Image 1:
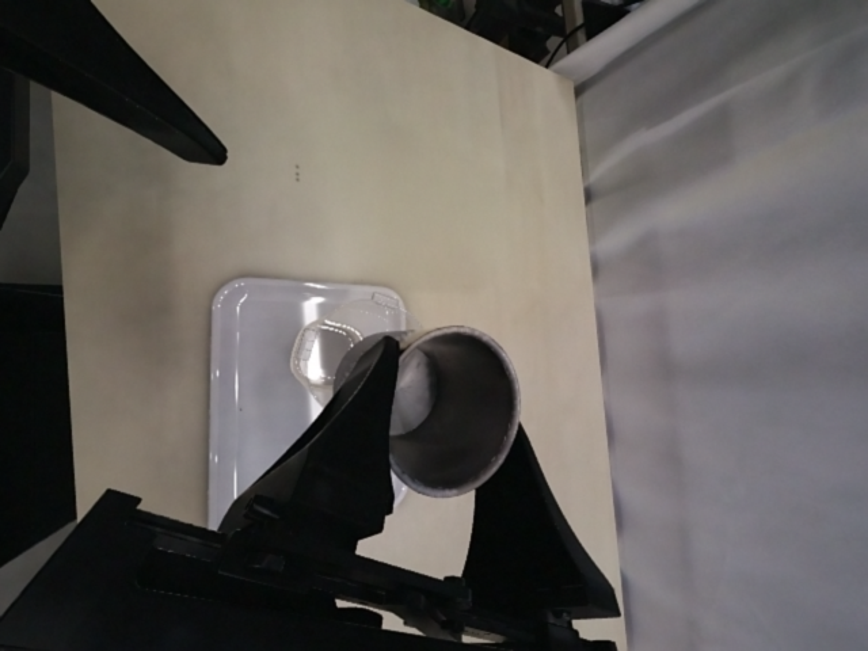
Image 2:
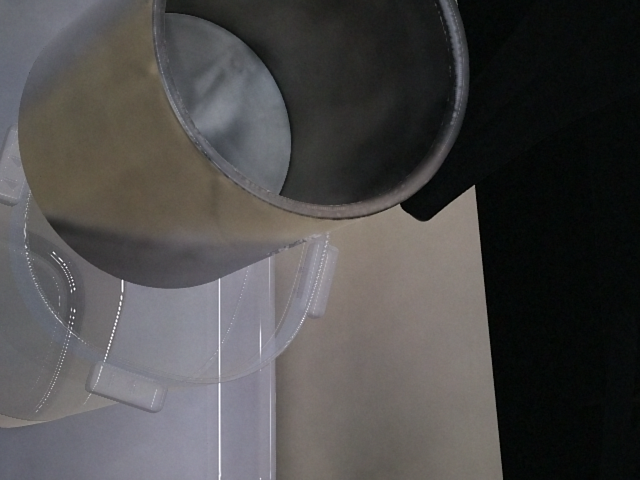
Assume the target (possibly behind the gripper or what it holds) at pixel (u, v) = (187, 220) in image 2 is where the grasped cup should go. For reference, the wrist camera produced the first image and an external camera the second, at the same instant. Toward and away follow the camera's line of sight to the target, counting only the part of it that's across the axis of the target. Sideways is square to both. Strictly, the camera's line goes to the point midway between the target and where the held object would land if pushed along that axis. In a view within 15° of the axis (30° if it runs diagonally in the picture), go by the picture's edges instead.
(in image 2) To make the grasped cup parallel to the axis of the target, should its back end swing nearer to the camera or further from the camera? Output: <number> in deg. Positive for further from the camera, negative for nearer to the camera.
0

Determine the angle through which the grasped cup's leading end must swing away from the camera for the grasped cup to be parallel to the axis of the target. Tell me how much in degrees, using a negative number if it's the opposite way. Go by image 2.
0

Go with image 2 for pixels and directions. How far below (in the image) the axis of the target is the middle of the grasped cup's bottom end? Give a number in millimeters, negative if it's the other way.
-19.0

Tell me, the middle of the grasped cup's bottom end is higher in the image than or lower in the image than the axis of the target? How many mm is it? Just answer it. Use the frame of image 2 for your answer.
higher, 19.0 mm

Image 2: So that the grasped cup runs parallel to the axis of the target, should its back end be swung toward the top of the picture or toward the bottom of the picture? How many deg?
down, 1 deg

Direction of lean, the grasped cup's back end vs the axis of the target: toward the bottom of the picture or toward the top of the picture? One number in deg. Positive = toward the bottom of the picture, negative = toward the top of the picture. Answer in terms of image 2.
-1
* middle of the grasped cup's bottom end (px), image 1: [389, 386]
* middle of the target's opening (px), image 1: [374, 359]
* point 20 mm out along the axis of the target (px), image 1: [385, 360]
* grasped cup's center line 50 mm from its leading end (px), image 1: [425, 398]
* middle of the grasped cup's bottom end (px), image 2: [160, 142]
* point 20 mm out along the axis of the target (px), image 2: [222, 203]
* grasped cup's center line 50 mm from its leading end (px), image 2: [253, 84]
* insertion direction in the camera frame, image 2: [-0.47, 0.18, 0.87]
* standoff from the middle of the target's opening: 3.9 mm
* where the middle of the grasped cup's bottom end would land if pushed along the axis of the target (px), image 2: [154, 146]
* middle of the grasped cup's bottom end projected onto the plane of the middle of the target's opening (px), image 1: [386, 385]

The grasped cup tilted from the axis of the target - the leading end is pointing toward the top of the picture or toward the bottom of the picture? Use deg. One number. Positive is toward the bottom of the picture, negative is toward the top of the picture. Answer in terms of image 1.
-1
